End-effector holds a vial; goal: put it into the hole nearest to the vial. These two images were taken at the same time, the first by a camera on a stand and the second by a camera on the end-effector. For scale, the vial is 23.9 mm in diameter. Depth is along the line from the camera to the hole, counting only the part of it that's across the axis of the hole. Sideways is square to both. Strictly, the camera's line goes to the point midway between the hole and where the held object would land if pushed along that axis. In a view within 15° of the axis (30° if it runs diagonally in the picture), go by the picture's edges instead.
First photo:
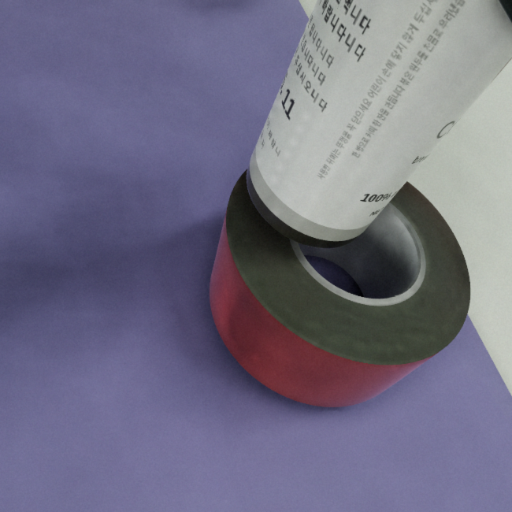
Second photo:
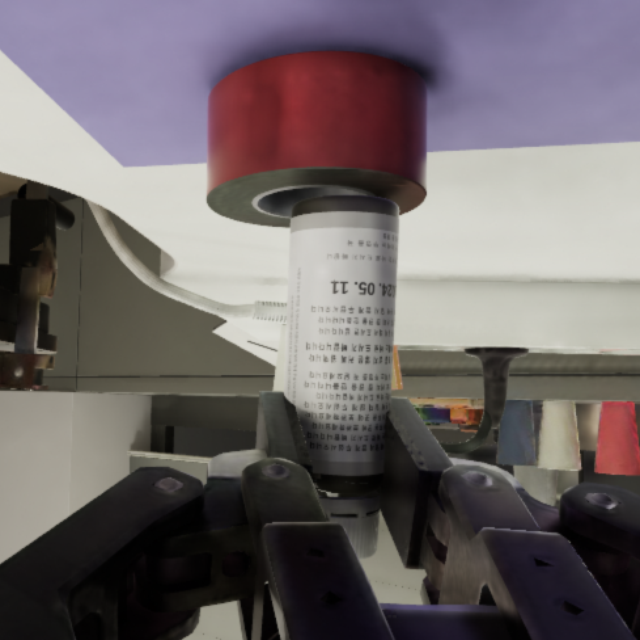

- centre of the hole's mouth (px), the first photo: (360, 238)
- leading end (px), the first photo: (306, 199)
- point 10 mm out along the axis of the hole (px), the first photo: (384, 205)
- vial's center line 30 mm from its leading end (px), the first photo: (397, 54)
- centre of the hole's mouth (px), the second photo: (314, 203)
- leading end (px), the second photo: (345, 203)
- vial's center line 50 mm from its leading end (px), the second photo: (334, 426)
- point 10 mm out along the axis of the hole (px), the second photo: (313, 245)
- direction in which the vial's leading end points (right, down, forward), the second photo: [0.03, -1.00, -0.05]
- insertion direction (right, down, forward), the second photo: [0.03, -1.00, 0.04]
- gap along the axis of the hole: 3.1 mm
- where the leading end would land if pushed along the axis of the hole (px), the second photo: (345, 190)
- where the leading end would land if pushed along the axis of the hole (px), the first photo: (301, 210)
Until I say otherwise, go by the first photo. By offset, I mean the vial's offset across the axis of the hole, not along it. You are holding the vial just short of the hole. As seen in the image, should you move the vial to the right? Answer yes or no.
Yes
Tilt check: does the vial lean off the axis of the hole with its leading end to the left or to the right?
left
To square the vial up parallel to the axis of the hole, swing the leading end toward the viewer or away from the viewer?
away
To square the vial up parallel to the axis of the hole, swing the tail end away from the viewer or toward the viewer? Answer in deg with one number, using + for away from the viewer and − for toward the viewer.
-2
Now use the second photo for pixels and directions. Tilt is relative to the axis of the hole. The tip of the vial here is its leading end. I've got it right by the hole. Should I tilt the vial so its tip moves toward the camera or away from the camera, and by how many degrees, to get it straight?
Tip away from the camera, 5°
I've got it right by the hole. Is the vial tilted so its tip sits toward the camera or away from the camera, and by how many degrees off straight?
Tip toward the camera, 5°
